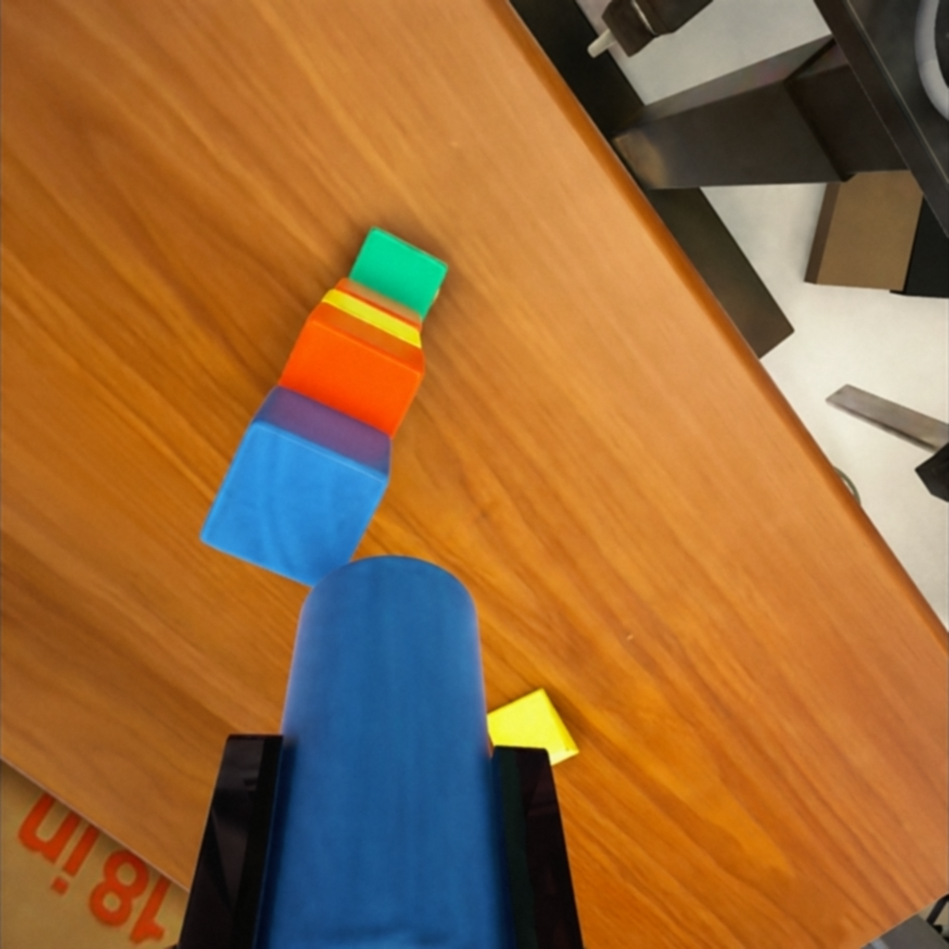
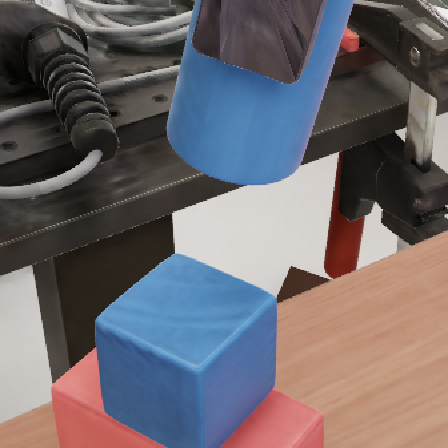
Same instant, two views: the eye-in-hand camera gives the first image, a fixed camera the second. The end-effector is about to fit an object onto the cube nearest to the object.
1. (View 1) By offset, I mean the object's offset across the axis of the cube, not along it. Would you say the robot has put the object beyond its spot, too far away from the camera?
Yes
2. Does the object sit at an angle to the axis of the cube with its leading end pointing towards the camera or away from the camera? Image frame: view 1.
Towards
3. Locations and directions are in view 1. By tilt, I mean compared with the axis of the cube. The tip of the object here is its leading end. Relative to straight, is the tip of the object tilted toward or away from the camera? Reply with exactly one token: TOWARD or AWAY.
TOWARD
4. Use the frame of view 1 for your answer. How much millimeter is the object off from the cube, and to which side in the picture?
20.7 mm to the right
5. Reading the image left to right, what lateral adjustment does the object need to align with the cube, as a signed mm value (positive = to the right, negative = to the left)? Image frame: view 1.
-20.7 mm
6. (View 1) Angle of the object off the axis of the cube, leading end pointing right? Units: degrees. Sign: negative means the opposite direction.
-2
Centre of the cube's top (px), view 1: (293, 511)
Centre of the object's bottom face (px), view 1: (389, 621)
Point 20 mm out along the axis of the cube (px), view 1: (278, 555)
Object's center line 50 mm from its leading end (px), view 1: (379, 923)
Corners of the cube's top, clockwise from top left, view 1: (250, 416), (392, 479), (332, 598), (195, 543)
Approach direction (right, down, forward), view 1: [-0.09, -0.34, 0.94]
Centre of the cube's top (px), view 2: (186, 305)
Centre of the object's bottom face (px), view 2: (234, 143)
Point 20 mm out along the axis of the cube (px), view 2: (183, 234)
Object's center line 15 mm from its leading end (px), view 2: (249, 86)
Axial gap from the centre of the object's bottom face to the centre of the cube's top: 30.8 mm
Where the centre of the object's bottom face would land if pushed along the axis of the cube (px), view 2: (236, 253)
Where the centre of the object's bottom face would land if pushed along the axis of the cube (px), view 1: (391, 544)
